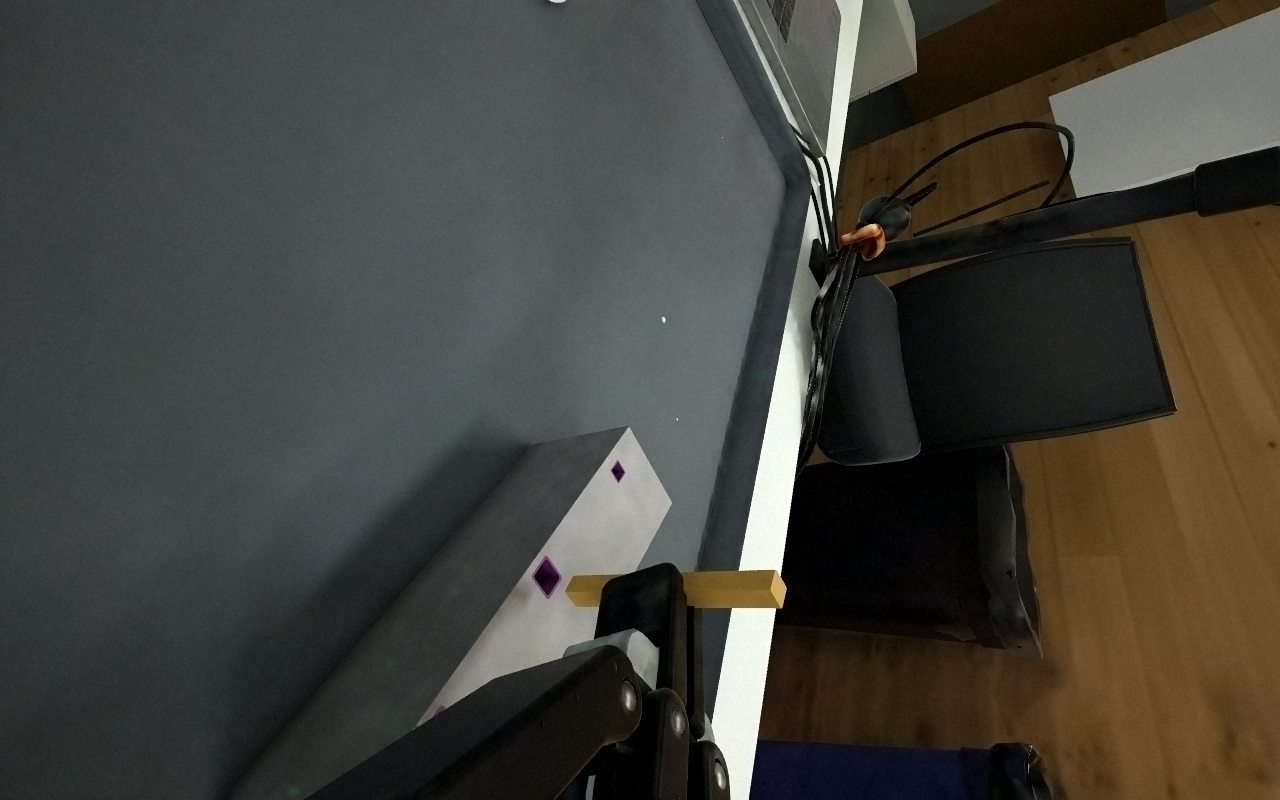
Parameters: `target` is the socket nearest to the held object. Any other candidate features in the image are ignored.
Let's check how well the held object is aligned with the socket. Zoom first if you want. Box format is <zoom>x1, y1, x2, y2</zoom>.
<zoom>500, 530, 620, 650</zoom>
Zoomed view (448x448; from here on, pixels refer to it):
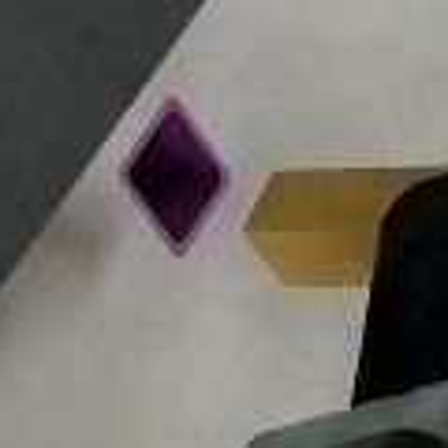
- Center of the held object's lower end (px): [281, 228]
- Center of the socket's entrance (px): [175, 176]
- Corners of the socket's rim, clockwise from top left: [173, 104], [224, 178], [178, 248], [125, 173]
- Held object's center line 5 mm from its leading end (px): [331, 228]
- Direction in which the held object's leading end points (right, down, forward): [-0.80, 0.18, 0.57]
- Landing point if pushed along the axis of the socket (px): [160, 228]
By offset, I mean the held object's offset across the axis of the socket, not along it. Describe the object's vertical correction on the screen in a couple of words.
Move it up
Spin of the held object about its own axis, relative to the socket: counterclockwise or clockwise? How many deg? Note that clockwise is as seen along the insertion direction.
Counterclockwise, 4.6°
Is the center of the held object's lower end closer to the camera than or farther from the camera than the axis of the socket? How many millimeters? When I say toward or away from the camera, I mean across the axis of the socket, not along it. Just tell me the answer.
Closer, 2 mm
